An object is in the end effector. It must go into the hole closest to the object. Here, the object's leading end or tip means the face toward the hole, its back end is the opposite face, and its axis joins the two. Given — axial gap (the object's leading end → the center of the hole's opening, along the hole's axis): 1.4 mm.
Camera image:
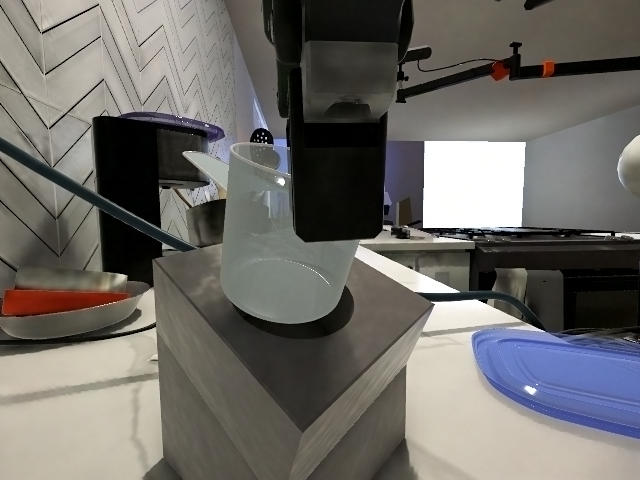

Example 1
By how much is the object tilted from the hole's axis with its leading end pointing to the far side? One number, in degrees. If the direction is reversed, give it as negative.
-2

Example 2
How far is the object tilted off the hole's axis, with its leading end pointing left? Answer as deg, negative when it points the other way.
1

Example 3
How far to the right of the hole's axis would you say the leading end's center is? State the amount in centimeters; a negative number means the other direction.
-0.5

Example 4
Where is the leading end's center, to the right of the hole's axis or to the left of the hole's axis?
left

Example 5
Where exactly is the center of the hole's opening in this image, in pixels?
(294, 291)

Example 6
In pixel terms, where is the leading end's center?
(281, 285)

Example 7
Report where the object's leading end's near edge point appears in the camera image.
(272, 325)

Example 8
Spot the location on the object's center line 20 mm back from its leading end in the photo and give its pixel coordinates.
(291, 239)

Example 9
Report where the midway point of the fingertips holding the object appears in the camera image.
(325, 229)

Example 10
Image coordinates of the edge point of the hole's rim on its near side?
(286, 337)

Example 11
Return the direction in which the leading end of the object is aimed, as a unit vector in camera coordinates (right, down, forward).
[-0.23, 0.89, 0.40]

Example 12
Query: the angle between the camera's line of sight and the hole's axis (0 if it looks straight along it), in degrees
53°

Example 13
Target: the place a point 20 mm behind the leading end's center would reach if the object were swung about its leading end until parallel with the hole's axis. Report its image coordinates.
(290, 239)

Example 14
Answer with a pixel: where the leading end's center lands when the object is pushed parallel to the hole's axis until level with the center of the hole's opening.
(281, 288)

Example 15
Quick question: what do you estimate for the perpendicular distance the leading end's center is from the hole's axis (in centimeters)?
0.5 cm
